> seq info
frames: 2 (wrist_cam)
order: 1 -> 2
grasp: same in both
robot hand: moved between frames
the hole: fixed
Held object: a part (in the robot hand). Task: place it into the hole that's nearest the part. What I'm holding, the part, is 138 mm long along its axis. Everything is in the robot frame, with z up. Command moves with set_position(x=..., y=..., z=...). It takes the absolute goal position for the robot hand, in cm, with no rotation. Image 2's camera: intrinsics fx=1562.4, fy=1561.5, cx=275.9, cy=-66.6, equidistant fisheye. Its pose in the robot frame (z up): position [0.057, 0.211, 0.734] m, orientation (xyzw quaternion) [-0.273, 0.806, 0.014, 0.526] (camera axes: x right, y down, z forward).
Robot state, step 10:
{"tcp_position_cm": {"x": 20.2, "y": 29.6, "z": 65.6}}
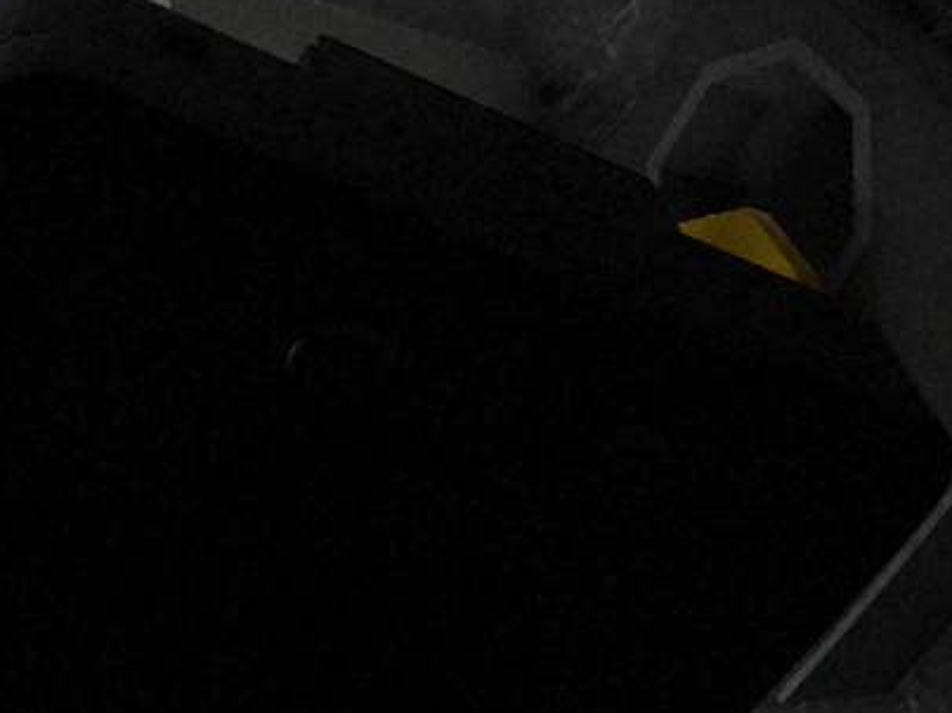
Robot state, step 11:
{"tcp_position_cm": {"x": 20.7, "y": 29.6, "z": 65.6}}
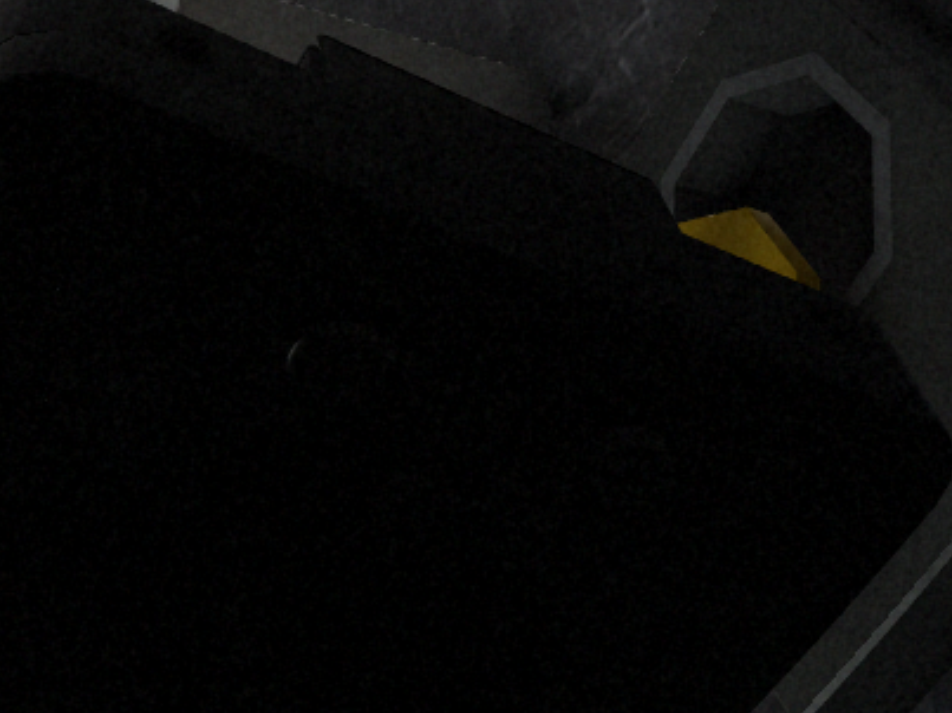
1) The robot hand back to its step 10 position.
set_position(x=20.2, y=29.6, z=65.6)

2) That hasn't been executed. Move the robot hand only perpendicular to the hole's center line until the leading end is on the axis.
set_position(x=21.9, y=27.9, z=65.6)
